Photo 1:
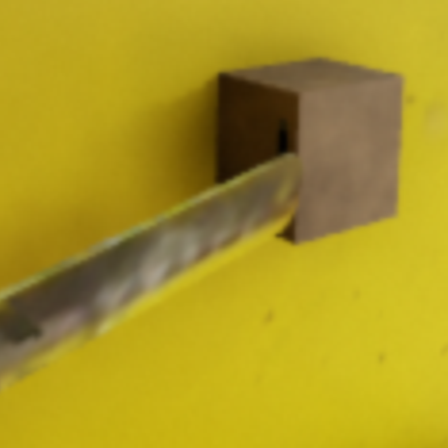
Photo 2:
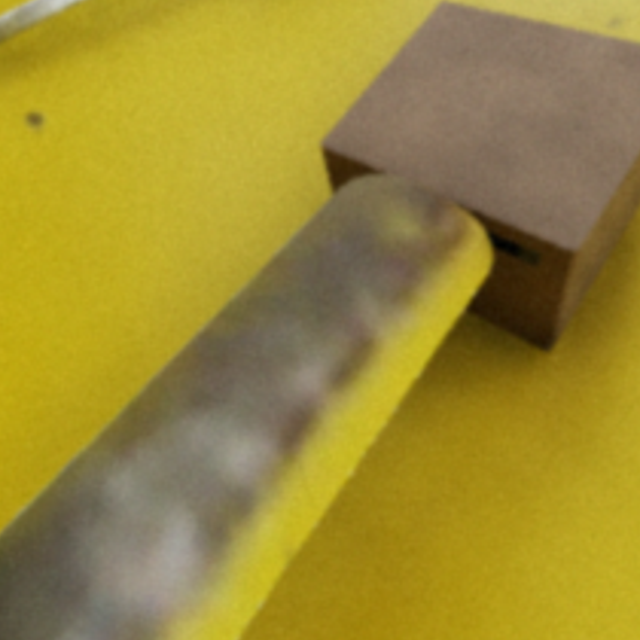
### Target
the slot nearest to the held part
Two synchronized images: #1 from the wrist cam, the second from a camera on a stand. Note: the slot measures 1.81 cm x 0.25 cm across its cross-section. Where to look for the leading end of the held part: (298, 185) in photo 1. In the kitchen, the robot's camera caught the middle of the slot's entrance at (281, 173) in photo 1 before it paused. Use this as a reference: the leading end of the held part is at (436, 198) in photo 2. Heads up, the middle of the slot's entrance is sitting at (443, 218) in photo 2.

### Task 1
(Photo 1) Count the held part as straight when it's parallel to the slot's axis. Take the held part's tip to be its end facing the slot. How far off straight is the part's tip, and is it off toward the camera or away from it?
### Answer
13°, away from the camera
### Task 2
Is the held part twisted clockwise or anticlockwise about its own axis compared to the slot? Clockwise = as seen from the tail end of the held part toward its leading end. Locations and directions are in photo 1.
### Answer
Clockwise
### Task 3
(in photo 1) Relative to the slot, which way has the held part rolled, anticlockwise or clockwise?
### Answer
Clockwise
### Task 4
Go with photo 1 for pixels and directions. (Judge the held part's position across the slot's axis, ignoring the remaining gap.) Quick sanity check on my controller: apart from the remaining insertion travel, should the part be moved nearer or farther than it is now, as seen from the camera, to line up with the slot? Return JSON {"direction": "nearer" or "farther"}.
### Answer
{"direction": "farther"}
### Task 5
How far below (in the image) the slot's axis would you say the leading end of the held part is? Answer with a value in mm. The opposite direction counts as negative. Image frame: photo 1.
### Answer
+3.1
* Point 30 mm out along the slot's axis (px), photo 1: (164, 199)
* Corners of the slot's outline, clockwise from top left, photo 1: (279, 128), (287, 131), (284, 216), (276, 213)
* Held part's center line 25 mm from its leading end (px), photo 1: (225, 223)
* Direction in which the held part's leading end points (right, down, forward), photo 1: [0.55, -0.23, 0.80]
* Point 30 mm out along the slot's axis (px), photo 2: (294, 419)
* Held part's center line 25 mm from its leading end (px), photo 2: (306, 350)
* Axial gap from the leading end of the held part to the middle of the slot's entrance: 2.2 mm
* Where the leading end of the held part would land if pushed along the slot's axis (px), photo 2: (446, 184)
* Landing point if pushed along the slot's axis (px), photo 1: (305, 183)
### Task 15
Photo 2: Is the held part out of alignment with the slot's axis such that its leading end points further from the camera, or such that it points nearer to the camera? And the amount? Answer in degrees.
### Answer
15 deg further
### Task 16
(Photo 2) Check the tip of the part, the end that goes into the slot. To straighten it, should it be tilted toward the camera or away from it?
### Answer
Toward the camera
